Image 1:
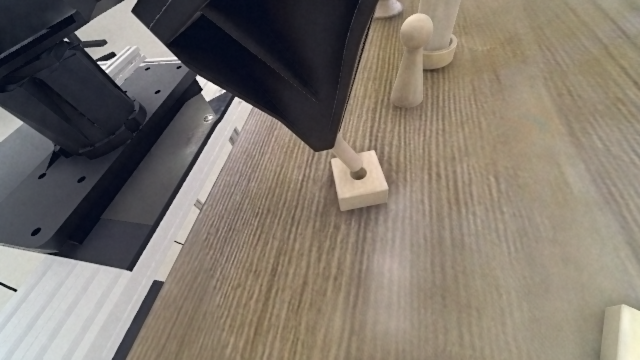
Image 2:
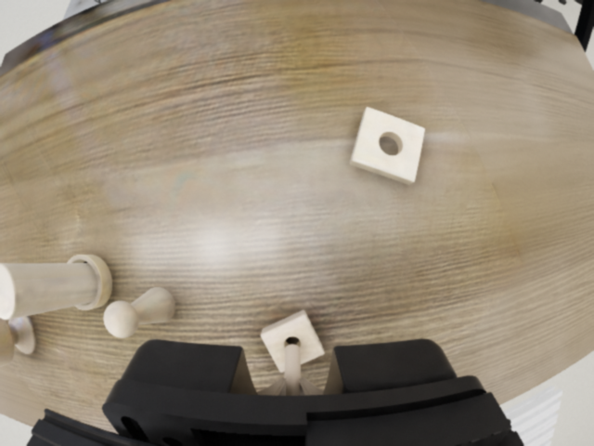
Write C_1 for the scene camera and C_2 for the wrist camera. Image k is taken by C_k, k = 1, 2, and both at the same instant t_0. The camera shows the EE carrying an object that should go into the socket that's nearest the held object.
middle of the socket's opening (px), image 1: [358, 172]
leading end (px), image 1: [357, 166]
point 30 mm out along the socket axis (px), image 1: [356, 136]
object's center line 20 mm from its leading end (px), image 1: [336, 143]
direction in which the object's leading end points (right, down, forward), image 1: [0.64, 0.58, 0.51]
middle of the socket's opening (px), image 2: [292, 344]
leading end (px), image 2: [292, 348]
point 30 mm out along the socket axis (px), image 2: [293, 362]
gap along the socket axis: 0.61 cm
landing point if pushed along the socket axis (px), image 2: [292, 345]
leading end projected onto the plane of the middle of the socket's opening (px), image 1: [357, 172]
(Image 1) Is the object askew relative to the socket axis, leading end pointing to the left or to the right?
right
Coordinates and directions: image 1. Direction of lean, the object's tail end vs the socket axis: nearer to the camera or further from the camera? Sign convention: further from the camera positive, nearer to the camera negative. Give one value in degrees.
+11
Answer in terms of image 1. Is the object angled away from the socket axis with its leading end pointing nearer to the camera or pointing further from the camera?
nearer
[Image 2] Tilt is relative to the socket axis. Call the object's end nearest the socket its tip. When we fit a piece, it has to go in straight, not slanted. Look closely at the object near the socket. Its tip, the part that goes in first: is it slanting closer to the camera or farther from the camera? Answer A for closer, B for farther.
A
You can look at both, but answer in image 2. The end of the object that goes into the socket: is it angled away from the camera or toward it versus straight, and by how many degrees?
Toward the camera, 33°
